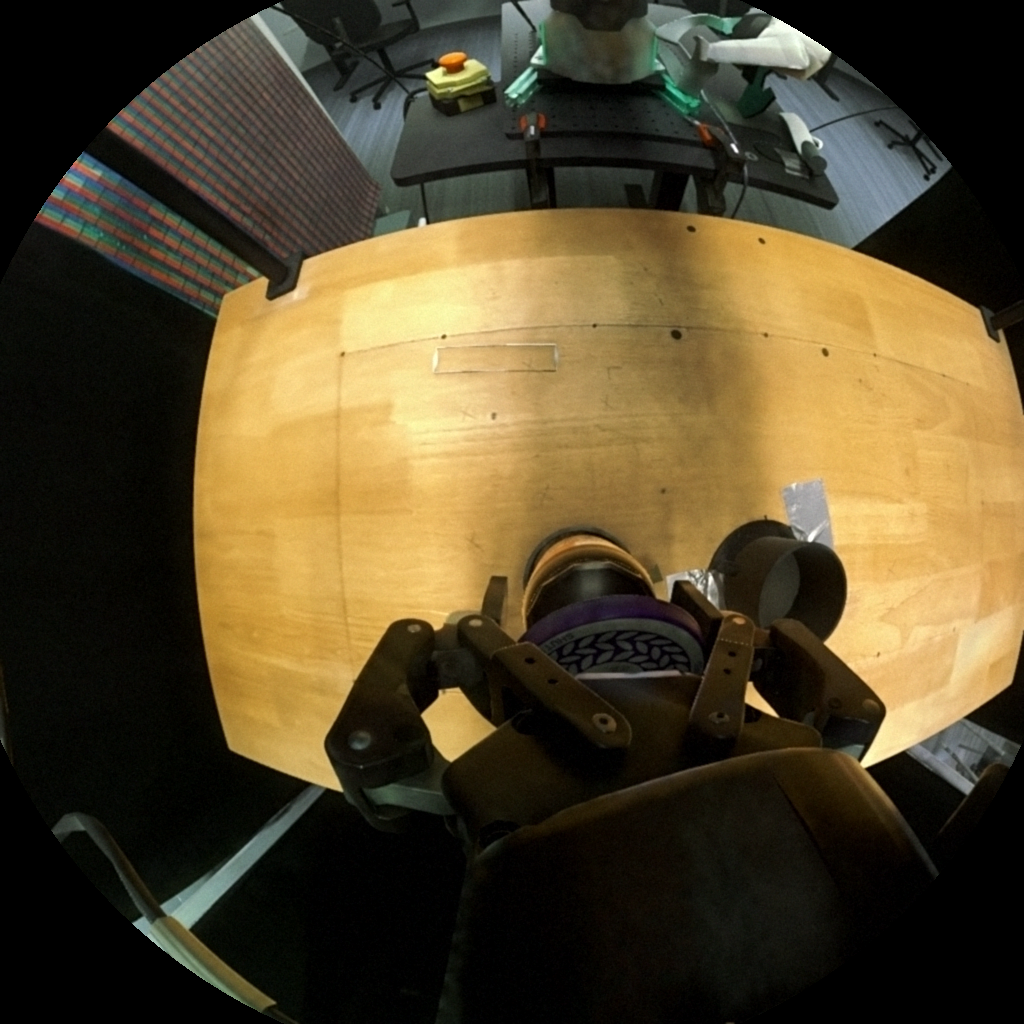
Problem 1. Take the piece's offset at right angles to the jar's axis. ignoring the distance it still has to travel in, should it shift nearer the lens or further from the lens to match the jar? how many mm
nearer the lens, 2 mm
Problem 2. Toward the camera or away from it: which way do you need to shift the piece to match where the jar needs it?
Toward
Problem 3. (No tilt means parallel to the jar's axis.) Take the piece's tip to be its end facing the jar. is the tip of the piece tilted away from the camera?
no
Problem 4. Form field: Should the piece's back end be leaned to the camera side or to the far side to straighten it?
The back end should be leaned 29° to the camera side.
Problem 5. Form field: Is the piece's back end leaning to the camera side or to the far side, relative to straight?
The back end leans 29° to the far side.
